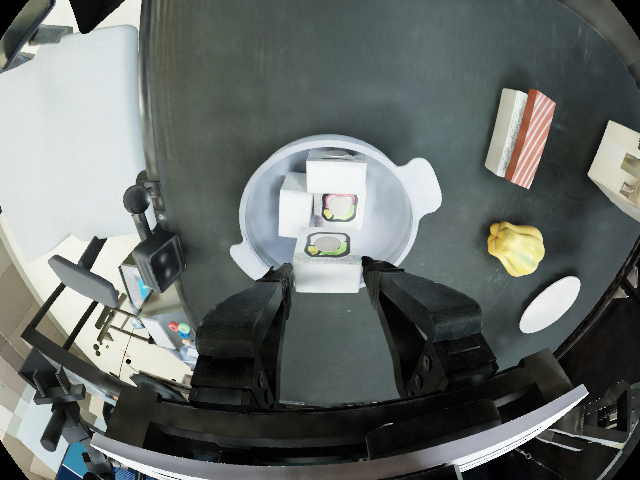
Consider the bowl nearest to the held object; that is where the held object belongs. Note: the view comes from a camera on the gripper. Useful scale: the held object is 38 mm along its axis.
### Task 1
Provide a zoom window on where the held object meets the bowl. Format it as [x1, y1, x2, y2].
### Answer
[170, 70, 500, 400]
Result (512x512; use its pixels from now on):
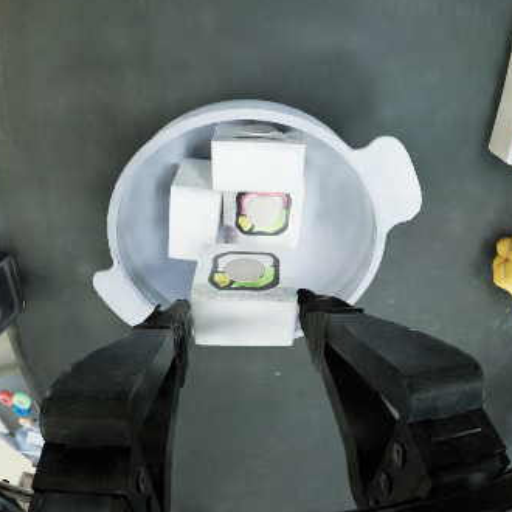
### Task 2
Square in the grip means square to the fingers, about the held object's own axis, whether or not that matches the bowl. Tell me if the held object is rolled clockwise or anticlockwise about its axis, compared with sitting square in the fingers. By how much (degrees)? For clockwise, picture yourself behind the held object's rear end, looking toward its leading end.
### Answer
0 degrees
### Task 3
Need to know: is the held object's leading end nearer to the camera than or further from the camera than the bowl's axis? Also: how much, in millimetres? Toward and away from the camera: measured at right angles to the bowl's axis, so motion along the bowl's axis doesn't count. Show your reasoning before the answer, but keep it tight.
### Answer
Leading end at (245, 265), bowl at (246, 247)
Gap along the axis ≈ 1.6 mm
Pushed straight in, it lands at (245, 263)
Its miss has a component of 15.5 px further from the camera
Scale that way ≈ 1.96 px/mm
Offset = 15.5 / 1.96 = 7.9 mm
=> Further, 7.9 mm
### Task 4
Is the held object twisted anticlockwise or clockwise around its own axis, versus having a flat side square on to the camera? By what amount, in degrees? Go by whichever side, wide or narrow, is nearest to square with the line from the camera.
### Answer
Anticlockwise, 2 degrees
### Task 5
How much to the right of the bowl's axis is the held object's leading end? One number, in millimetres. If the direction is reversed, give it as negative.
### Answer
-0.4
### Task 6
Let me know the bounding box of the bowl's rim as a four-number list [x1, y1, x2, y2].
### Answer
[117, 119, 376, 339]
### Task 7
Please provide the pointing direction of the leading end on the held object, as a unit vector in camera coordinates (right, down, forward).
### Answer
[0.04, -0.56, 0.83]
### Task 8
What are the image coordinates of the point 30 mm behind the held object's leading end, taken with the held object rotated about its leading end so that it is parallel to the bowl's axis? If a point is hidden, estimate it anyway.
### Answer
(244, 311)
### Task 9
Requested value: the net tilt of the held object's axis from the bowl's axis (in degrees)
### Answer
1 degree
